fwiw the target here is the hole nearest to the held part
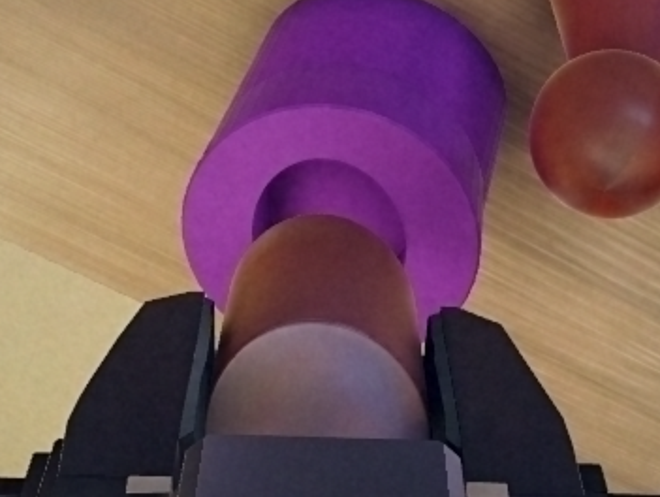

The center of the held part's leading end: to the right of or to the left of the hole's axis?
right

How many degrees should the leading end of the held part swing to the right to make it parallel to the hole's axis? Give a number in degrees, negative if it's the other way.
6

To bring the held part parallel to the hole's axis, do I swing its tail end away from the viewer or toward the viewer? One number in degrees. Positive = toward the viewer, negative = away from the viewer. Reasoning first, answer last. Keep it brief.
If it were straight, the held part would be seen about 36° from end-on
It's seen about 28° from end-on
Its tail end leans 36 - 28 = 8° toward the viewer, so its leading end points away from the viewer
=> -8

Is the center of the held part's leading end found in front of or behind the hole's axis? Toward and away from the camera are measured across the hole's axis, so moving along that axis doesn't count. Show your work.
Leading end at (322, 319), hole at (329, 243)
Gap along the axis ≈ 47.3 mm
Pushed straight in, it lands at (355, 194)
Its miss has a component of 54.2 px toward the viewer
Scale that way ≈ 3.85 px/mm
Offset = 54.2 / 3.85 = 14.1 mm
=> in front

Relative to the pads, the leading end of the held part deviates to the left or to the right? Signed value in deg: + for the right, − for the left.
0

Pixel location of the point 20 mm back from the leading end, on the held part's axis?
(320, 376)
